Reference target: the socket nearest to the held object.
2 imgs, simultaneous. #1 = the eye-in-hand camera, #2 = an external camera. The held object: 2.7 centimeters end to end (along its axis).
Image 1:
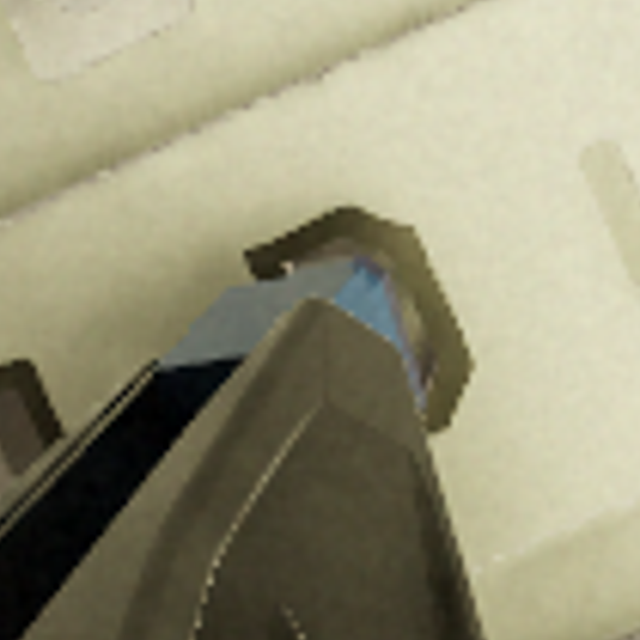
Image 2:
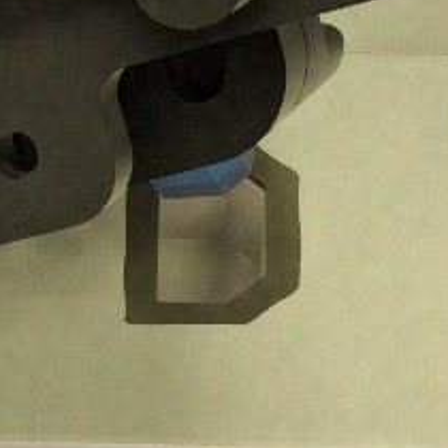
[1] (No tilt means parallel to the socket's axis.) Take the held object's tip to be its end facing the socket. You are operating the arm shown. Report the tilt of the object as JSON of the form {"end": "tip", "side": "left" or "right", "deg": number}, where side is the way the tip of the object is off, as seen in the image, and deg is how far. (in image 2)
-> {"end": "tip", "side": "right", "deg": 22}
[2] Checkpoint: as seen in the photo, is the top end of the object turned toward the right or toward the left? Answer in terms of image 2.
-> left
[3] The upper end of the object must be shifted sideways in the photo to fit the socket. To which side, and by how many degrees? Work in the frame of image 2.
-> Right, 22°
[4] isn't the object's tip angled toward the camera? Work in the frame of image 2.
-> no
